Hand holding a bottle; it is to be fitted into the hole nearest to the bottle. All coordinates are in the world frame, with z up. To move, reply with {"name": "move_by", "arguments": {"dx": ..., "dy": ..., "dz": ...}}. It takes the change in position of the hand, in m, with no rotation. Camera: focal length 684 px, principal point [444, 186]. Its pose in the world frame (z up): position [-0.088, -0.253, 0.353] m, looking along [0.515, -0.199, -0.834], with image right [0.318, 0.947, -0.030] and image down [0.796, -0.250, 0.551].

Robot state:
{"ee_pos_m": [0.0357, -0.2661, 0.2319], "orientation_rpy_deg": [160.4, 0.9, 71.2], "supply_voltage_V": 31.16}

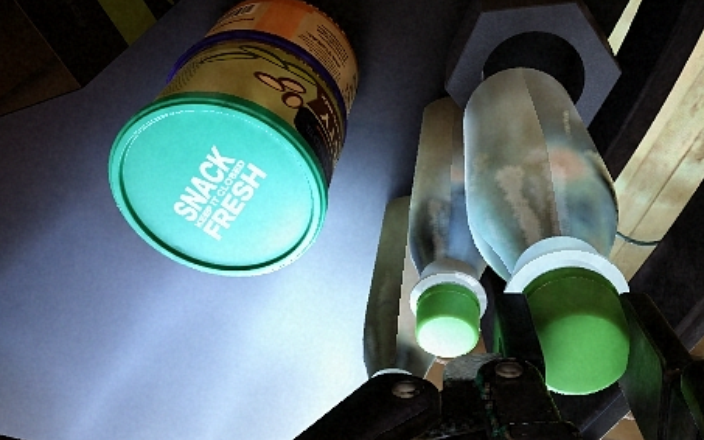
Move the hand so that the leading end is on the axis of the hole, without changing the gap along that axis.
{"name": "move_by", "arguments": {"dx": 0.0007, "dy": 0.0091, "dz": 0.0000}}
